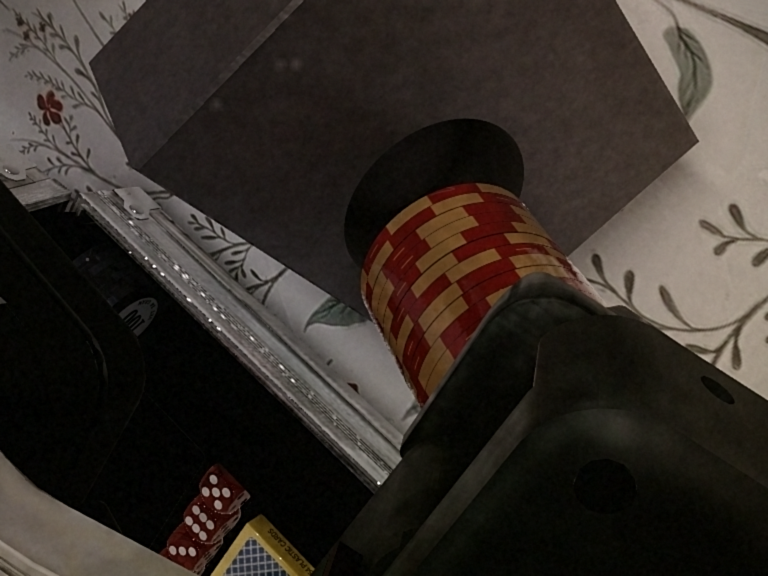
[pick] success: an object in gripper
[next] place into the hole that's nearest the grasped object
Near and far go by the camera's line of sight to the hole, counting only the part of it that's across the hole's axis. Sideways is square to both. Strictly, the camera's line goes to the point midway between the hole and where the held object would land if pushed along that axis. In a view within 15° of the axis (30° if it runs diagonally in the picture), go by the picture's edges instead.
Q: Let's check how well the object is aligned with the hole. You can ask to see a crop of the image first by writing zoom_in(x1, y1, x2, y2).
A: zoom_in(240, 0, 700, 460)
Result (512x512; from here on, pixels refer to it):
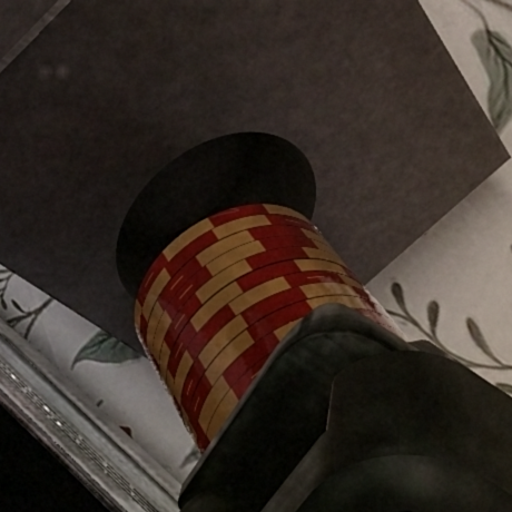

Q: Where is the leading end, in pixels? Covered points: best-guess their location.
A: (232, 292)

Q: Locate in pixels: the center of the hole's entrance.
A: (218, 229)

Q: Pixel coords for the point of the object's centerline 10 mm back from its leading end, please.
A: (254, 324)

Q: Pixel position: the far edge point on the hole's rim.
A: (260, 286)

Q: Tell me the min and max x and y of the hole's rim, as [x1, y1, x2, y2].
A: [116, 132, 316, 315]

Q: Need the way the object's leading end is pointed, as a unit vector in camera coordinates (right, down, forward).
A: [-0.35, -0.62, 0.70]

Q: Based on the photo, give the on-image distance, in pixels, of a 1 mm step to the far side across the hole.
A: 3.4

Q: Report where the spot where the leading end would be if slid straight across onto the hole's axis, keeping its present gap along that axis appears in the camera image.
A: (258, 281)

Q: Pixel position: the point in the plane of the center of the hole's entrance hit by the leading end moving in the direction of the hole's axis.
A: (193, 239)

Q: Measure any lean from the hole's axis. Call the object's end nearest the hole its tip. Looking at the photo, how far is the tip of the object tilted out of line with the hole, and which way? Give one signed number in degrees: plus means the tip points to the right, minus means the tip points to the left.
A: 2°

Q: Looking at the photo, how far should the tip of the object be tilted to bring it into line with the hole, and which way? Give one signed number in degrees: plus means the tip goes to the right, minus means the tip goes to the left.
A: -2°

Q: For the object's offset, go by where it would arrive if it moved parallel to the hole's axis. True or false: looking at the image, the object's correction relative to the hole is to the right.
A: True

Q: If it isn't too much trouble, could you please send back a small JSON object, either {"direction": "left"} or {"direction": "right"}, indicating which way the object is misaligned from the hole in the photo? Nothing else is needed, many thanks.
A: {"direction": "left"}

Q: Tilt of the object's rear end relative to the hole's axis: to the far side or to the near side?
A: near side

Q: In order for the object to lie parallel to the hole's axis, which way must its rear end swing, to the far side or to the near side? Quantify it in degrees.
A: 4° to the far side
